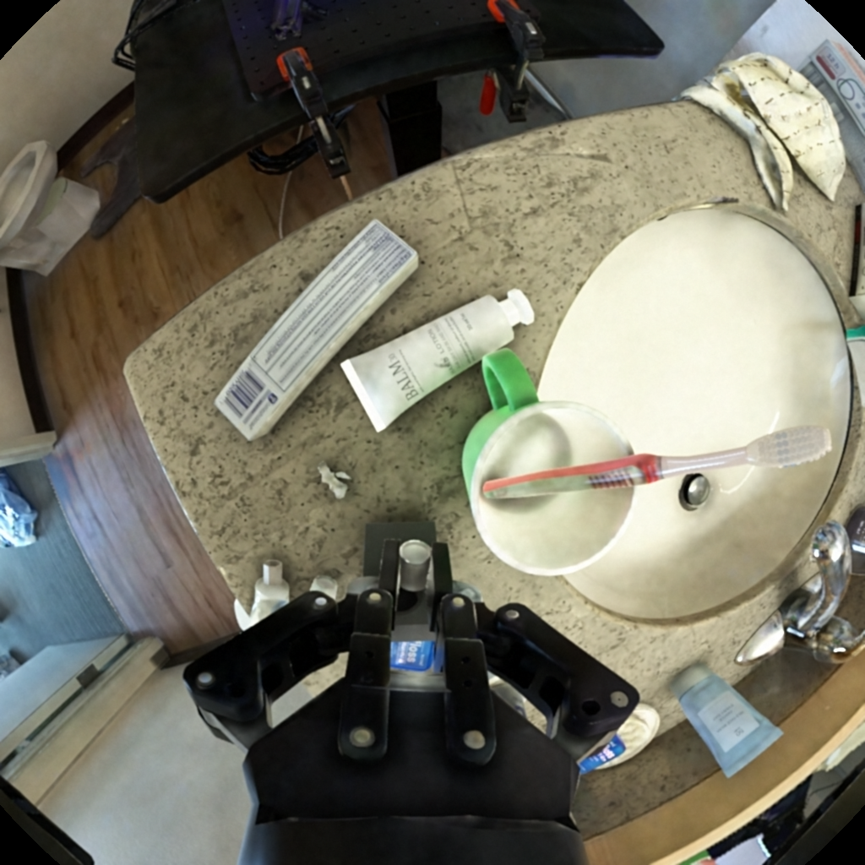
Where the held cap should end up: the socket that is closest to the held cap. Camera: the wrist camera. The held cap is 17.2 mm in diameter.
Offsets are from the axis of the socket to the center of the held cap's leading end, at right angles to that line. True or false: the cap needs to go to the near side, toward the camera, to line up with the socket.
False
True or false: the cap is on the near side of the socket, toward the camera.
True
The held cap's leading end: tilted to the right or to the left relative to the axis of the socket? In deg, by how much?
left, 4°
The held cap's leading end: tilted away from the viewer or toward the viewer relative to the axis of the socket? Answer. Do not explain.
toward
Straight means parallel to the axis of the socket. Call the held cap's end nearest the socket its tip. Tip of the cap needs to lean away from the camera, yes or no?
Yes
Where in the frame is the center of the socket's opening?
(398, 594)
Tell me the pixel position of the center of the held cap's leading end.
(413, 577)
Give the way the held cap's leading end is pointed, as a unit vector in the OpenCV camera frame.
[-0.09, 0.87, 0.49]
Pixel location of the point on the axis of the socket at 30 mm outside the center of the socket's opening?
(396, 562)
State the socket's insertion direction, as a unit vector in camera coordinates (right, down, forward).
[-0.03, 0.79, 0.62]
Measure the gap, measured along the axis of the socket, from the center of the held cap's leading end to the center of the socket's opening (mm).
18.6 mm
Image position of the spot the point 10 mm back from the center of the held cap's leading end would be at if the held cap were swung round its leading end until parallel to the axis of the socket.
(413, 565)
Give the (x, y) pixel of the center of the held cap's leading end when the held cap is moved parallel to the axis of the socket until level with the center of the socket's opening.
(413, 595)
